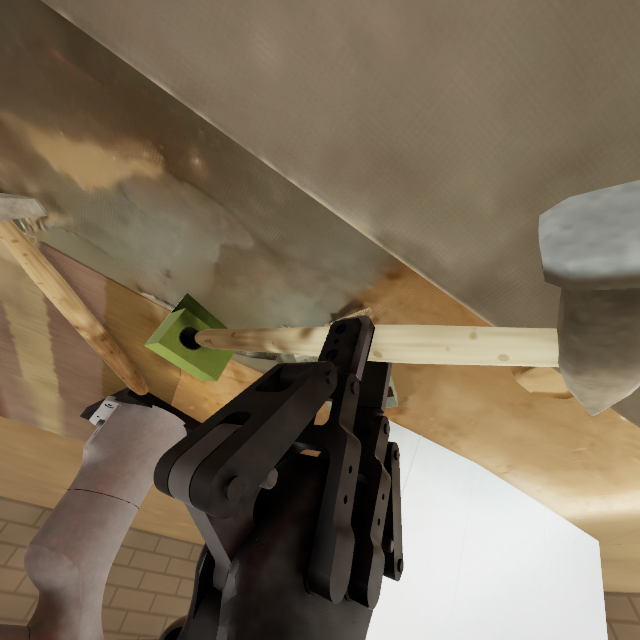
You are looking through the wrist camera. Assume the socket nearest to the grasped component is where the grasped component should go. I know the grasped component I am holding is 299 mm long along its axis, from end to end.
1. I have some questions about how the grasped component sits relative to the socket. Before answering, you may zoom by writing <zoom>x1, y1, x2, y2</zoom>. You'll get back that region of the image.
<zoom>160, 290, 260, 390</zoom>
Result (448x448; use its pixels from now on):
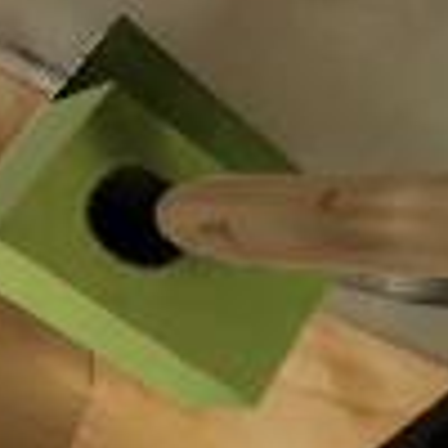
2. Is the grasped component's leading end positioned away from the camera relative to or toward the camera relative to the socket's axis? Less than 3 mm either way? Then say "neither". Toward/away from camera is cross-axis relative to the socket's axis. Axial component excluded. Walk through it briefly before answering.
Leading end at [188, 218], socket at [141, 218]
Gap along the axis ≈ 9.5 mm
Pushed straight in, it lands at [168, 221]
Its miss has a component of 26.1 px away from the camera
Scale that way ≈ 4.36 px/mm
Offset = 26.1 / 4.36 = 6.0 mm
Final answer: away
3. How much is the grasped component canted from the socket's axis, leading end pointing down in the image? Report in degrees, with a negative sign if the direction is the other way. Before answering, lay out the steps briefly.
Leading end at [188, 218]
50 mm back along its center line: [310, 220]
If it were straight, that would be at [308, 197]
The difference has a component of 23.4 px down in the image
At about 5.0 px/mm, that's 23.4 / 5.0 = 4.7 mm
Its back end leans asin(4.7 / 50) = 5° that way, so its leading end points up in the image
Final answer: -5
